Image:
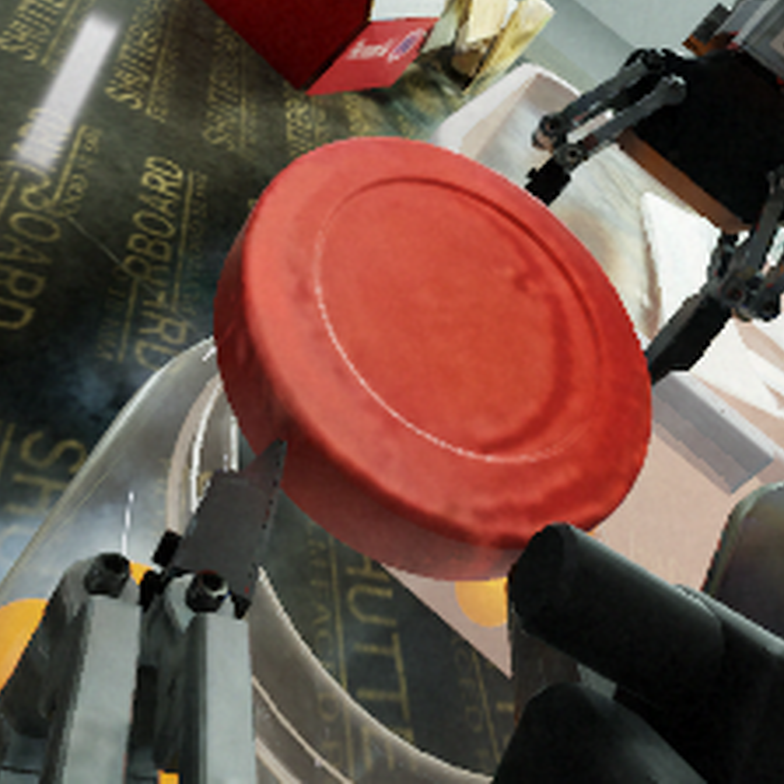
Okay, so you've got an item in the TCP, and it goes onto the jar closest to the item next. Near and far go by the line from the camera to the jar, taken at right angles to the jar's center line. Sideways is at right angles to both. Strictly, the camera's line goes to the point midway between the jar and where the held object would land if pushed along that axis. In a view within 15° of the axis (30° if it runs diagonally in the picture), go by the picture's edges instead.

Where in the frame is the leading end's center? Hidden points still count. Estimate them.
(430, 342)
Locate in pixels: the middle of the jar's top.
(444, 498)
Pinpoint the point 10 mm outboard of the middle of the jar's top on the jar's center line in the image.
(465, 477)
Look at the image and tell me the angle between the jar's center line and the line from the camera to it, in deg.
52.1
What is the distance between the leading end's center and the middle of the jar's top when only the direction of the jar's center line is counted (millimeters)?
25.5
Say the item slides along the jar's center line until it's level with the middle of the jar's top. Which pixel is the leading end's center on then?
(382, 396)
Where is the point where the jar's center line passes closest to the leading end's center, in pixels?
(499, 444)
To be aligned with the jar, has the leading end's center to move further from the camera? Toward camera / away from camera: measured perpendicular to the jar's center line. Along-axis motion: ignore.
No
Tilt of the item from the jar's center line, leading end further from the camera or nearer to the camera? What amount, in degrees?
15.8 degrees further
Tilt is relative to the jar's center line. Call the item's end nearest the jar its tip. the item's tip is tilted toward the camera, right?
no
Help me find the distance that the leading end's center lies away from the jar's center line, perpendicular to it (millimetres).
34.8
